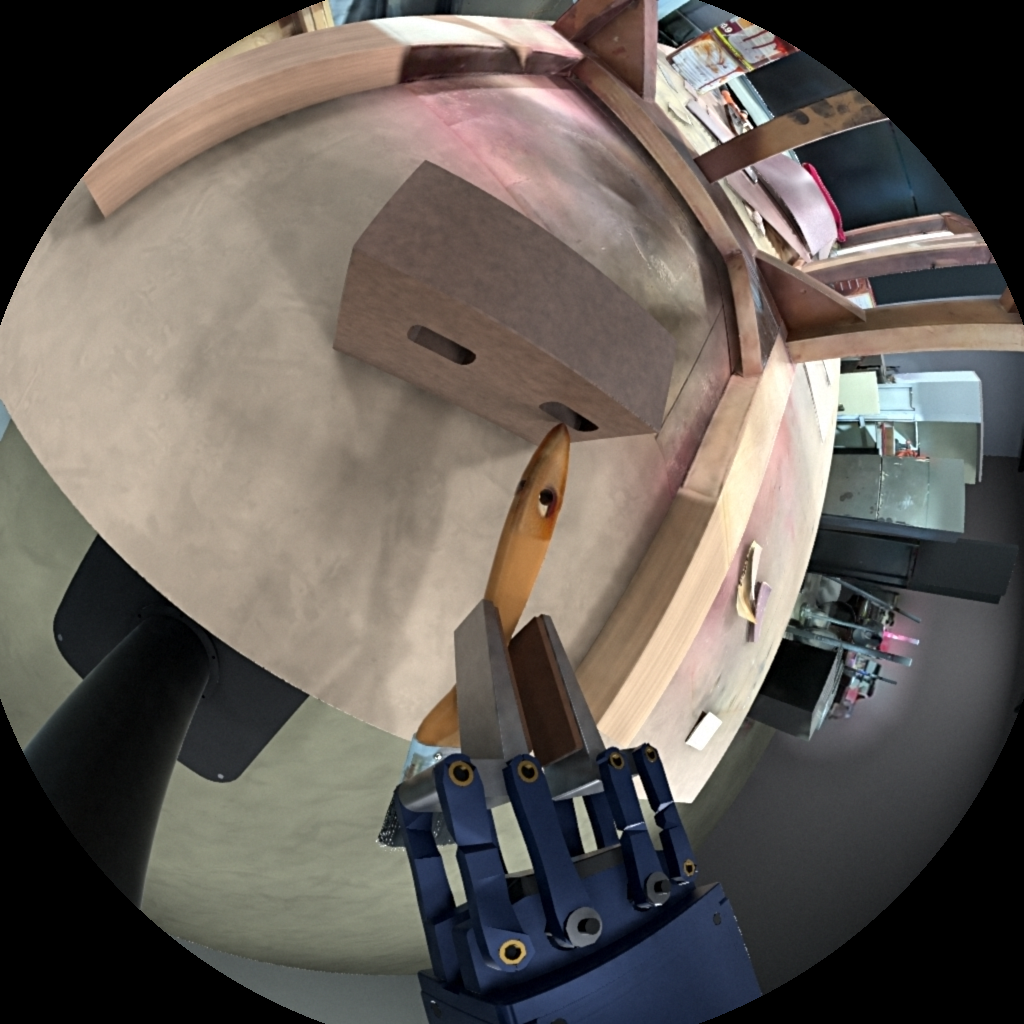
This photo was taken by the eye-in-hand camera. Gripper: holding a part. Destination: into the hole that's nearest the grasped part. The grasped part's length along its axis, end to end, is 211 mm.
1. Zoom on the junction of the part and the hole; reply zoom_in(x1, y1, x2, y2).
zoom_in(450, 350, 660, 560)
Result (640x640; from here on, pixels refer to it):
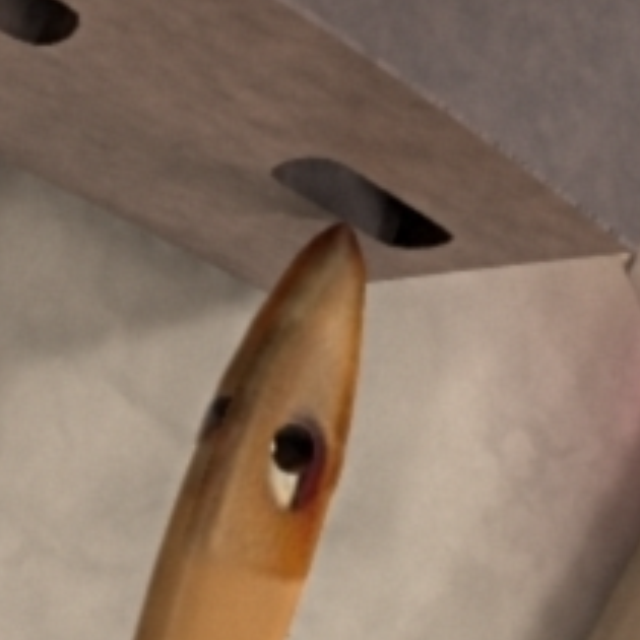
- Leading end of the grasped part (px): [343, 224]
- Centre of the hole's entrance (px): [362, 205]
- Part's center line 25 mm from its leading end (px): [288, 397]
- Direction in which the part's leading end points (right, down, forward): [0.32, -0.94, 0.10]
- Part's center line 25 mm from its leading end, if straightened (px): [288, 397]
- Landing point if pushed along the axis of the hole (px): [345, 220]

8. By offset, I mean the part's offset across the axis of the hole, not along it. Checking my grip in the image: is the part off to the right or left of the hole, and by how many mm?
Left, 1.6 mm

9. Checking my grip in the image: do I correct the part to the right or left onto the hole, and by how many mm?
Right, 1.6 mm

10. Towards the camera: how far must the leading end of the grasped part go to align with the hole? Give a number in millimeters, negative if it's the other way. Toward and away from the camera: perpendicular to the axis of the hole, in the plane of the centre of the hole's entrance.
6.9

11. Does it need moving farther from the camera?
No.
